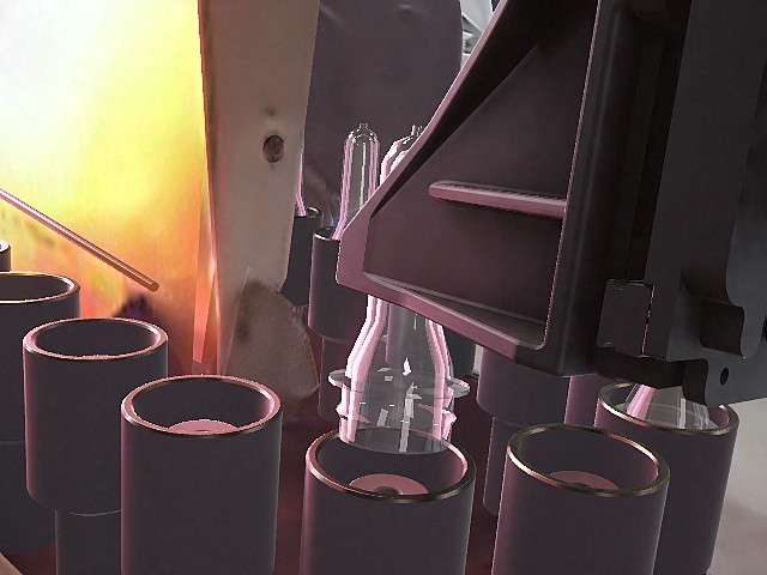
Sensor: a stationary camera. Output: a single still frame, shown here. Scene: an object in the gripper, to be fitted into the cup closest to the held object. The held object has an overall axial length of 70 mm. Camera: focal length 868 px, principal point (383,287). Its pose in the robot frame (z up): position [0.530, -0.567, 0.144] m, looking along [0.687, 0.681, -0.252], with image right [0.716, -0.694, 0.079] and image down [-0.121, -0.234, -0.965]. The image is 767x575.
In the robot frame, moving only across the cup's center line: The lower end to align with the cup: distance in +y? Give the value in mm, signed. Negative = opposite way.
2

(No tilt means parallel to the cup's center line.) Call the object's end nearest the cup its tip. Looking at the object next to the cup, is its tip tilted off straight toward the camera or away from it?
Its tip is tilted off toward the camera.

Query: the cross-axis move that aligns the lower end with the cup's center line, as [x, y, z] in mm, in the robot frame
[1.3, 1.6, 0.0]

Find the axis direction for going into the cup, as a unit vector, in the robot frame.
[0.00, 0.00, -1.00]

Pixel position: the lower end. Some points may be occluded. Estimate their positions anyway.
(394,439)

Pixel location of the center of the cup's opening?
(391,457)

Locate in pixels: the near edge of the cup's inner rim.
(388,493)

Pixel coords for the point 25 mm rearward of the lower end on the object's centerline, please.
(403,329)

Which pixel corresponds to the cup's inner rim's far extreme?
(394,427)

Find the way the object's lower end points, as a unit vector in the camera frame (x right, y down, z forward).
[-0.08, 0.99, 0.07]

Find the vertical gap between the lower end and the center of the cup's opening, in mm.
6 mm

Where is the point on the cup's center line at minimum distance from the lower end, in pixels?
(393,435)

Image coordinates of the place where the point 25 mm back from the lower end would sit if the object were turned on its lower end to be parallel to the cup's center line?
(403,333)
